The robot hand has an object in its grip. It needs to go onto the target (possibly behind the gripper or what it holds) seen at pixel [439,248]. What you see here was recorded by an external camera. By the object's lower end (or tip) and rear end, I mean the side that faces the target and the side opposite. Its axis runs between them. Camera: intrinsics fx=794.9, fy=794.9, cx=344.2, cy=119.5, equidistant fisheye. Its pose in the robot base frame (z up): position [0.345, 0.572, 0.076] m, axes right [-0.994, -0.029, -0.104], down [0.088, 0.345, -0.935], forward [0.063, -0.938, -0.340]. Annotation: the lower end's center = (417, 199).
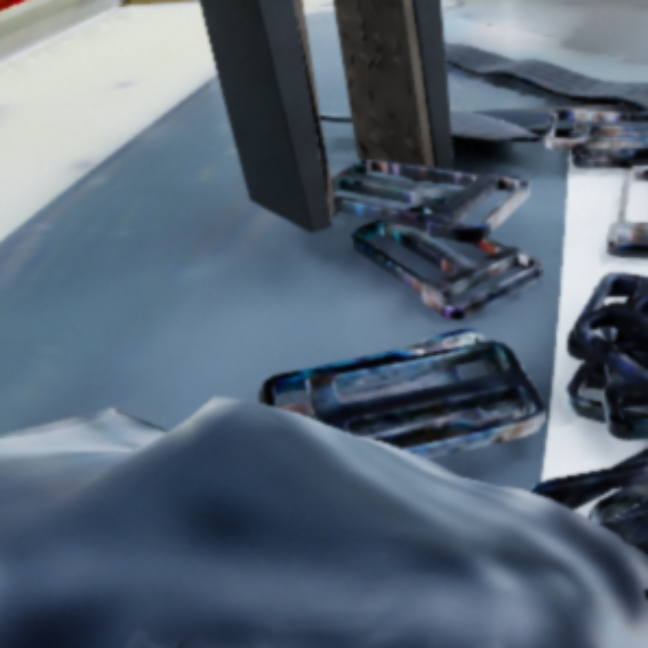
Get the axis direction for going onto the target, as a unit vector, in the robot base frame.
[0.00, 0.00, -1.00]

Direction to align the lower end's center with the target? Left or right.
Right

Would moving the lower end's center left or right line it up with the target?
Right

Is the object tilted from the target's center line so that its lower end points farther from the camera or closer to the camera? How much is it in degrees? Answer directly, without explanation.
Closer, 1.3°

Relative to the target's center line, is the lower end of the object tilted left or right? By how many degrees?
Right, 0.8°

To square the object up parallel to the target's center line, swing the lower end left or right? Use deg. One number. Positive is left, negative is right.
+0.8

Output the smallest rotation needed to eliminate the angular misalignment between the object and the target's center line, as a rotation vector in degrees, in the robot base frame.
[-1, -1, 0]

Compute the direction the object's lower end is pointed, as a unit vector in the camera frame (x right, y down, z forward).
[0.12, 0.94, 0.32]

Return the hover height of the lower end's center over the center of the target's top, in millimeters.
10.4 mm
